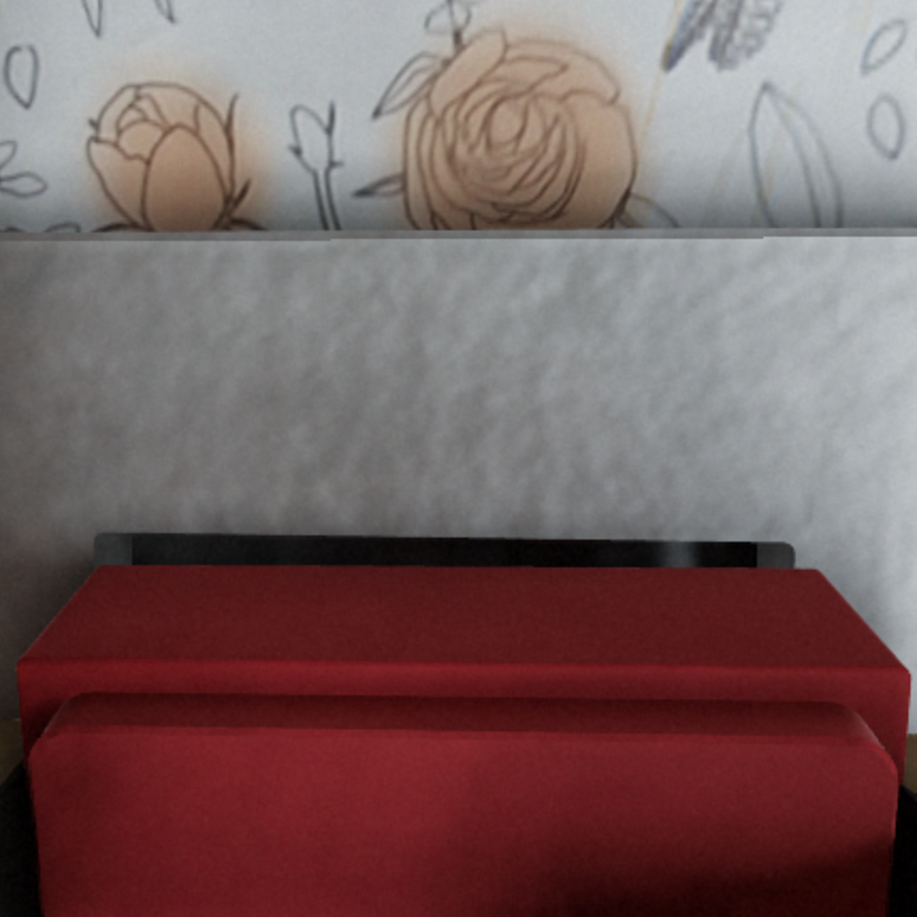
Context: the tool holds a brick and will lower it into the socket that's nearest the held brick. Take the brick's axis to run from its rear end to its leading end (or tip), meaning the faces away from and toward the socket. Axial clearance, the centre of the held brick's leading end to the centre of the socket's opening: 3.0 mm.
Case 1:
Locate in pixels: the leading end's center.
(451, 732)

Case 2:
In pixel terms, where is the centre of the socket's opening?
(435, 713)

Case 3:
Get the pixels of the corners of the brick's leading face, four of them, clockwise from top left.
(94, 563), (823, 567), (803, 897), (117, 880)

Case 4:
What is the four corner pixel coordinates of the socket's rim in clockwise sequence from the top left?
(94, 532), (794, 542), (790, 901), (95, 875)

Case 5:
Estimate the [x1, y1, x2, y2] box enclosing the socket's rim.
[94, 532, 794, 901]

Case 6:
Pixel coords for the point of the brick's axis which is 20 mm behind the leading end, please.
(452, 872)

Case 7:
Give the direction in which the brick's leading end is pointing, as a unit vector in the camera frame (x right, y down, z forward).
[0.07, -0.19, 0.98]

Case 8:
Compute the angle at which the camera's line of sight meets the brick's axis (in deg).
29.0 deg

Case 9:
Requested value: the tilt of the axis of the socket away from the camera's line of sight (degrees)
18.4 deg

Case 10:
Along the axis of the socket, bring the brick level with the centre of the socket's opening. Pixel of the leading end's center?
(451, 720)

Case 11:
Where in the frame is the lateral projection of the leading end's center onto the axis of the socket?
(435, 724)

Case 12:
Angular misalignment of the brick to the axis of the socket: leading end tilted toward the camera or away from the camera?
toward

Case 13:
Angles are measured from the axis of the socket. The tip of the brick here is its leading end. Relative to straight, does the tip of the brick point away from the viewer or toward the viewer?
toward

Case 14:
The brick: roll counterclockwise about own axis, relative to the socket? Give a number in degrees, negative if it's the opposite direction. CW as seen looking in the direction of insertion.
0.6

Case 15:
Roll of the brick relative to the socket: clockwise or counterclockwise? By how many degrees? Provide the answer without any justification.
counterclockwise, 0.6 deg

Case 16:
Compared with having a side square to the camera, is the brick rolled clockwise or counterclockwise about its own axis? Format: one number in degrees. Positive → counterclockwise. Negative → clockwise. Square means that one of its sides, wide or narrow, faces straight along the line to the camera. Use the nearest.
0.0

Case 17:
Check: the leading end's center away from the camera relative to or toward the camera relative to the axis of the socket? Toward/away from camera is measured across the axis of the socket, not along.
away

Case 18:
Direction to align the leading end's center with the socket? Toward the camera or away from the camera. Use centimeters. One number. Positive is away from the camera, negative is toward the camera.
-0.1
